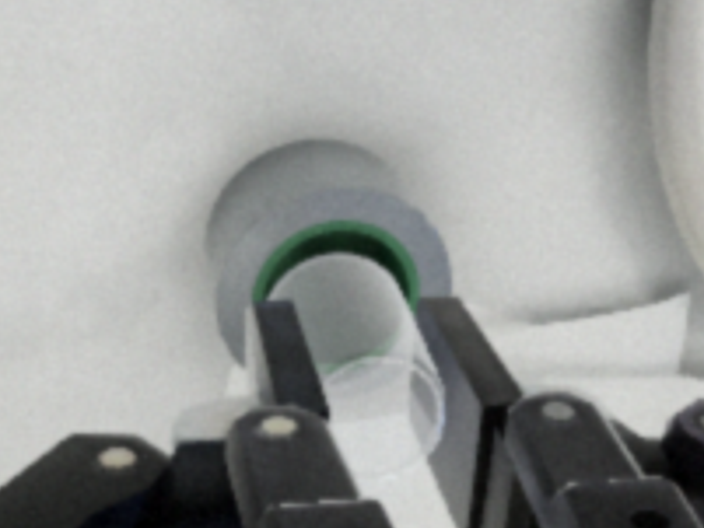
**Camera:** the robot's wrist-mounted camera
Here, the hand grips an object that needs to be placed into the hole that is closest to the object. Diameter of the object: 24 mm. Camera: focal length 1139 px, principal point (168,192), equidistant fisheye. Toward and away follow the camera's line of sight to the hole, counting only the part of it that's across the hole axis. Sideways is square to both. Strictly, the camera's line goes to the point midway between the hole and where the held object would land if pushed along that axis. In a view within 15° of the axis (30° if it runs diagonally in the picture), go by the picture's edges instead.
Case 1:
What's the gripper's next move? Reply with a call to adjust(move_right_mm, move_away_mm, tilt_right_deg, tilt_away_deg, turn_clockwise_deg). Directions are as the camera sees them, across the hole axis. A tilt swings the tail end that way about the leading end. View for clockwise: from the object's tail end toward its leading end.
adjust(1.8, 0.2, -1, 5, 0)
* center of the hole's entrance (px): (336,299)
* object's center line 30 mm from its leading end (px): (369,406)
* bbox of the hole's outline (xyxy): [262, 230, 408, 363]
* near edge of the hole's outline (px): (311,236)
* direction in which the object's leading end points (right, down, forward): [-0.03, -0.29, 0.96]
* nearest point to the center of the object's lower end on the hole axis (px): (344,319)
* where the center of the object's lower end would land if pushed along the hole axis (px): (326,302)
